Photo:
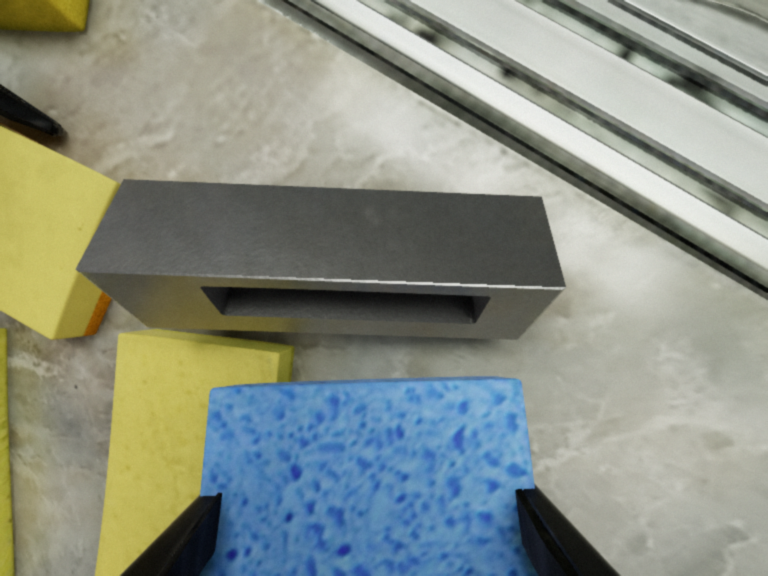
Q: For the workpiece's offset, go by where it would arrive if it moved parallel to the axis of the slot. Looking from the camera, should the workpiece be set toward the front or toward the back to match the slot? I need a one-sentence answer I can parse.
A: It should be set toward the front.
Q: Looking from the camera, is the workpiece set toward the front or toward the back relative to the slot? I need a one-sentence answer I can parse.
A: It is set toward the back.
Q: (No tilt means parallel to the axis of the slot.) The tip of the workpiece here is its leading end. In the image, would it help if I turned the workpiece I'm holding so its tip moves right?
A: Yes
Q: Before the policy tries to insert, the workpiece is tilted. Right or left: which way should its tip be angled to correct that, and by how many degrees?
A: Right, 4 degrees
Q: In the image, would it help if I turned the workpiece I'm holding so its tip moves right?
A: Yes
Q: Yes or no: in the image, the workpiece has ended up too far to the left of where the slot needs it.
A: No
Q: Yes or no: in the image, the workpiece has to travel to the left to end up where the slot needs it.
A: Yes
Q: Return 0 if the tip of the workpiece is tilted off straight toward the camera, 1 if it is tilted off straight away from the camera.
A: 0
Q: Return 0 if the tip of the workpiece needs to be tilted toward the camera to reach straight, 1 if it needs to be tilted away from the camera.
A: 1
